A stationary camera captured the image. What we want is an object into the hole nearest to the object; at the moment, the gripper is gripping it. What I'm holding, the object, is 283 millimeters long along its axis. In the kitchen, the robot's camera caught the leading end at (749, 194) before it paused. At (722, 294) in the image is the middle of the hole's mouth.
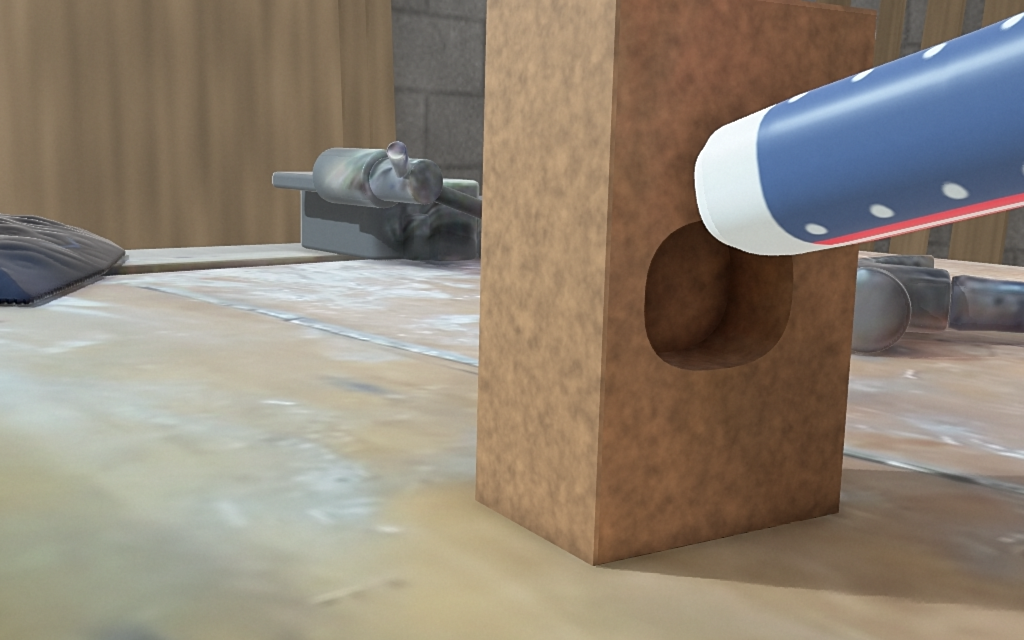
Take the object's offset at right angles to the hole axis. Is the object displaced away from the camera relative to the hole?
No
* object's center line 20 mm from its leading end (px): (844, 166)
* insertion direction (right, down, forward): [-0.53, -0.15, 0.84]
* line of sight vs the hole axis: 43°
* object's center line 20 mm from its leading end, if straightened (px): (843, 202)
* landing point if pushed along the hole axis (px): (709, 191)
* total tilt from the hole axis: 15°
